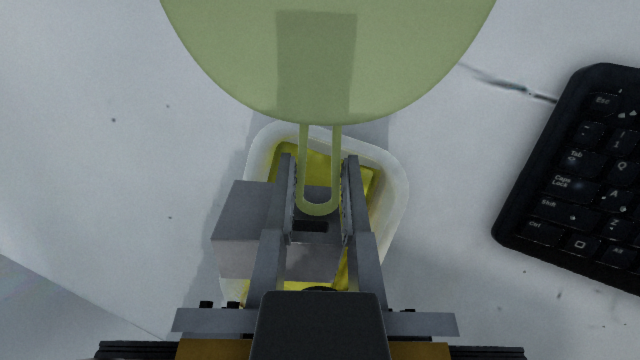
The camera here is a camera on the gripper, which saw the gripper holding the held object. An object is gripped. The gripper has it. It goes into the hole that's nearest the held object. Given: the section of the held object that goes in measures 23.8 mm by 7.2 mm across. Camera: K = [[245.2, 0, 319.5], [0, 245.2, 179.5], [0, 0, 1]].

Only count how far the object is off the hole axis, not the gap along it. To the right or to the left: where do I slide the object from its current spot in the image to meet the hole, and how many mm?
To the left, 4.7 mm
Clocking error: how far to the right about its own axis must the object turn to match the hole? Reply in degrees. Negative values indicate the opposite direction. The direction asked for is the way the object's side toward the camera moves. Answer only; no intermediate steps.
1.2
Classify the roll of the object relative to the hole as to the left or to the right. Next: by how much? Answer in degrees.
Left, 1.2 degrees
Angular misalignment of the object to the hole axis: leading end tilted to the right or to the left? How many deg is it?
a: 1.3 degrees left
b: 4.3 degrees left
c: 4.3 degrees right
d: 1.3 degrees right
c
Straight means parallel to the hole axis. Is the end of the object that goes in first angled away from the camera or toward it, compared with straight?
toward
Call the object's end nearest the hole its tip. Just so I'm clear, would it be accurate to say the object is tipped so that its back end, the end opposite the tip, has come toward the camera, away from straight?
No
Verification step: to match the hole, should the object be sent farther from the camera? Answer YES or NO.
NO
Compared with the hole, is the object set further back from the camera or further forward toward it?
Further back
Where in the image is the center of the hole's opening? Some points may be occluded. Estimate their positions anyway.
[306, 225]
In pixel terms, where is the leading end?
[316, 212]
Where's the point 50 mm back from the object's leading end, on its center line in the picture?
[320, 128]
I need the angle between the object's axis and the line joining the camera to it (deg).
48.5 degrees
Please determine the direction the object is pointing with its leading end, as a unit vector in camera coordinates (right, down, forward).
[-0.04, 0.83, 0.56]
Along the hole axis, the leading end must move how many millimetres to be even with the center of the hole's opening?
1.8 mm
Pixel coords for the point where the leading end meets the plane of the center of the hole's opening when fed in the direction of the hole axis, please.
[316, 215]
